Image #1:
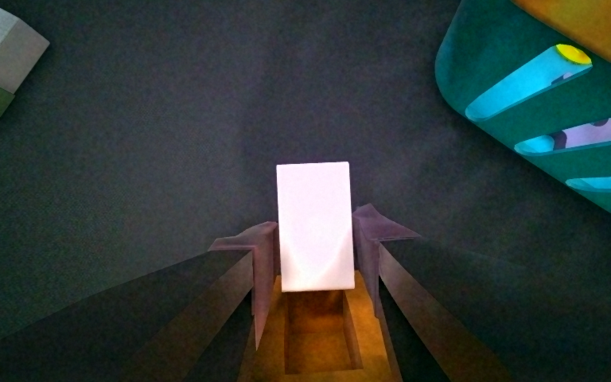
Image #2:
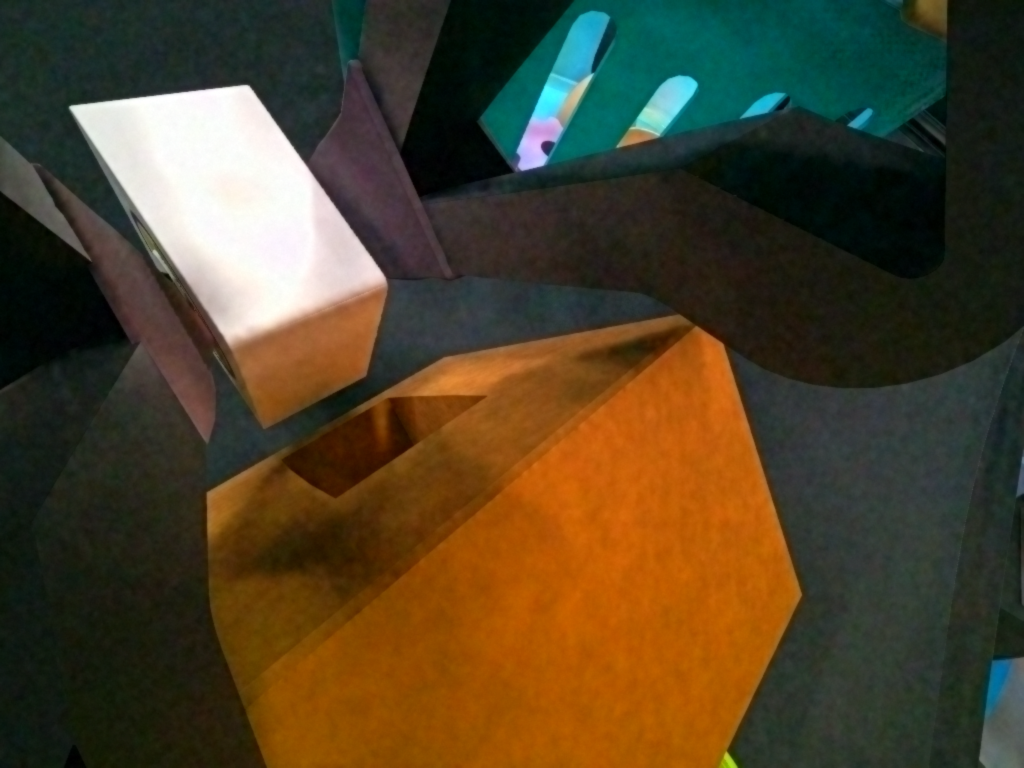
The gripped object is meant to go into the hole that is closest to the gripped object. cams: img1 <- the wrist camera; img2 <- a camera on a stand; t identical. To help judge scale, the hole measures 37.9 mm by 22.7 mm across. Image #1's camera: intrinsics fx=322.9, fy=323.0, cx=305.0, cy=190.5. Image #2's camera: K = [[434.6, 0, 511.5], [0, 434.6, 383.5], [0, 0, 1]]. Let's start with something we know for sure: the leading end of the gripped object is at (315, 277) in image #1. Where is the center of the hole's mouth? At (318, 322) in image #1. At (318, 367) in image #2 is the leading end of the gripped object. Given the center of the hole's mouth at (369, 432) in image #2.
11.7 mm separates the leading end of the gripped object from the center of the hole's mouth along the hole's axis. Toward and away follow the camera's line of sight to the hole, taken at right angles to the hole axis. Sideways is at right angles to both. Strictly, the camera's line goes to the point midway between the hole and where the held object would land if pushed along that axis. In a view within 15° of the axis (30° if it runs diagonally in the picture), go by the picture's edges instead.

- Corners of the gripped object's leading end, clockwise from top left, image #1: (287, 267), (340, 265), (355, 290), (281, 293)
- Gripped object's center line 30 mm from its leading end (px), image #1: (311, 190)
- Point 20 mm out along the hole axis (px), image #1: (316, 271)
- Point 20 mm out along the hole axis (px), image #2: (300, 312)
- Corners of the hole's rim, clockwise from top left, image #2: (278, 460), (389, 396), (490, 394), (332, 500)
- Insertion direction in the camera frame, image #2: [0.41, 0.88, 0.26]
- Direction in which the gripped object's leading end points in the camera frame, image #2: [0.58, 0.81, -0.07]
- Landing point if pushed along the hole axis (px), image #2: (354, 428)
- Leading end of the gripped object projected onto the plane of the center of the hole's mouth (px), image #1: (317, 304)
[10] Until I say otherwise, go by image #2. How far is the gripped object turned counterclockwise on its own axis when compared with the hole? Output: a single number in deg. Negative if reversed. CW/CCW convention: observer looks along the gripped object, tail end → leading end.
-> -1
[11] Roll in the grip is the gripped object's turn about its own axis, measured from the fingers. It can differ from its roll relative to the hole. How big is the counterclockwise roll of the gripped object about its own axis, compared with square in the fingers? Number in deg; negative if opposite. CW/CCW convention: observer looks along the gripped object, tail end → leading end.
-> +4
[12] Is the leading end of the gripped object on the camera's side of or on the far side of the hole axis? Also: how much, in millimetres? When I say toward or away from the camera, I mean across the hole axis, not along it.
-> Far side, 8.6 mm
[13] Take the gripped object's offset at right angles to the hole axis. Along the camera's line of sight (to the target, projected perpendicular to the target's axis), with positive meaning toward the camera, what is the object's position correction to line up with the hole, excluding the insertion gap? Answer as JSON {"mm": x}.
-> {"mm": 8.6}
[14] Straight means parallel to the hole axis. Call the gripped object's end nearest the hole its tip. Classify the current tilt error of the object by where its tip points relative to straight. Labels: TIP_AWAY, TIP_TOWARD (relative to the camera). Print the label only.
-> TIP_TOWARD
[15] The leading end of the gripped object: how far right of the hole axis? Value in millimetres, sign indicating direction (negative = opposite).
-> -1.8
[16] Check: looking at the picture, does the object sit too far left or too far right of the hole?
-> Too far left
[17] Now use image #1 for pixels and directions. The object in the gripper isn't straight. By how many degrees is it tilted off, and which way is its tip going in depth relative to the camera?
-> 22°, tip toward the camera
